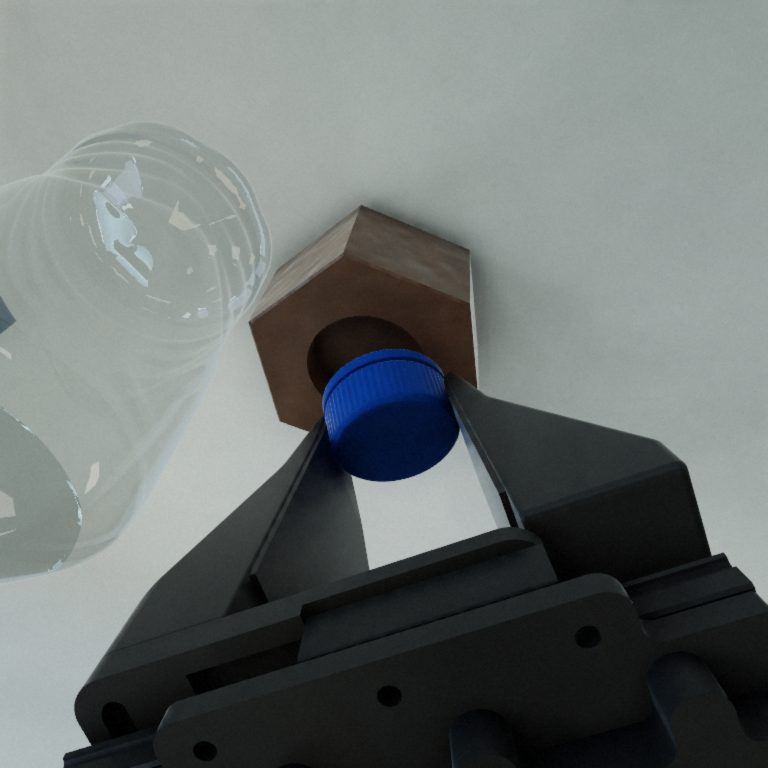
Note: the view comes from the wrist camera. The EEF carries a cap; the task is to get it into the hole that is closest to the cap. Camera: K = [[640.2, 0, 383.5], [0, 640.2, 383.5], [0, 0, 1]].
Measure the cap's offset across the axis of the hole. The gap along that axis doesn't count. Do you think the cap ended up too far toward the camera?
Yes

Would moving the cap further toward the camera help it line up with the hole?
No

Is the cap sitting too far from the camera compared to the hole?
No

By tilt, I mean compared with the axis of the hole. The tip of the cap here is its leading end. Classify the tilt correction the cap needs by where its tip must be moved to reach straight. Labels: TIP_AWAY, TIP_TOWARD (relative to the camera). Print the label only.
TIP_AWAY

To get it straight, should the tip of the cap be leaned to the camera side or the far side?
Lean it 6° to the far side.

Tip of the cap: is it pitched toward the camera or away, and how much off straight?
Toward, 6°

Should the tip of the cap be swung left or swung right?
It should be swung right.

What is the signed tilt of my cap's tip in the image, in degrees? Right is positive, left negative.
-18°

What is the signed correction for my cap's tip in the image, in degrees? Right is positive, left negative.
18°

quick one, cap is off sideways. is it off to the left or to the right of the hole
to the right
